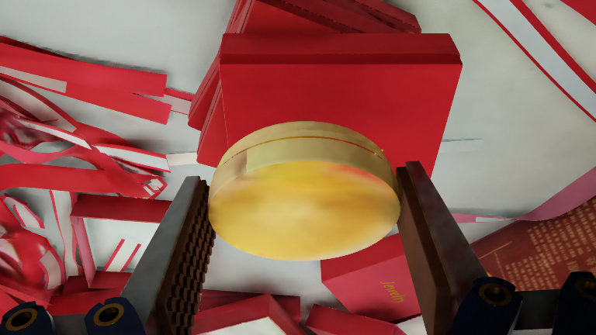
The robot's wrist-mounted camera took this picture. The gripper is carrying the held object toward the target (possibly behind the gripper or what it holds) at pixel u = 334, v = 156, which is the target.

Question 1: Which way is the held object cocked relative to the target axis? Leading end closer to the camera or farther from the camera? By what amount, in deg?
Closer, 9.7 deg
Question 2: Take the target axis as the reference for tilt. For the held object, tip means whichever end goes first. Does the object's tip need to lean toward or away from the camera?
It needs to lean away from the camera.
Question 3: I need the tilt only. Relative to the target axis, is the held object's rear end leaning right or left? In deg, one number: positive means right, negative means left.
-0.9
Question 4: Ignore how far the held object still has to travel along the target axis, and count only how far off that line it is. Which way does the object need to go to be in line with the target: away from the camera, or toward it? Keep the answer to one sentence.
It needs to go away from the camera.
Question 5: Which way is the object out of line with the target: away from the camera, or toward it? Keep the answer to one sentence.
It is out of line toward the camera.
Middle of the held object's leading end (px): (303, 176)
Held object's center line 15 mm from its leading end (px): (304, 214)
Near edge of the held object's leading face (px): (294, 118)
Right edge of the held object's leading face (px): (388, 170)
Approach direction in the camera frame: [-0.02, -0.69, 0.73]
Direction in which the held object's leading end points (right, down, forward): [-0.02, -0.80, 0.60]
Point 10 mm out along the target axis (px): (335, 172)
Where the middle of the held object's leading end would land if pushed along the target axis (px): (300, 108)
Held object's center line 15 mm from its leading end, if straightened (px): (304, 210)
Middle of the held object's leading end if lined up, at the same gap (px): (342, 224)
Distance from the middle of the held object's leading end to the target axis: 29.2 mm
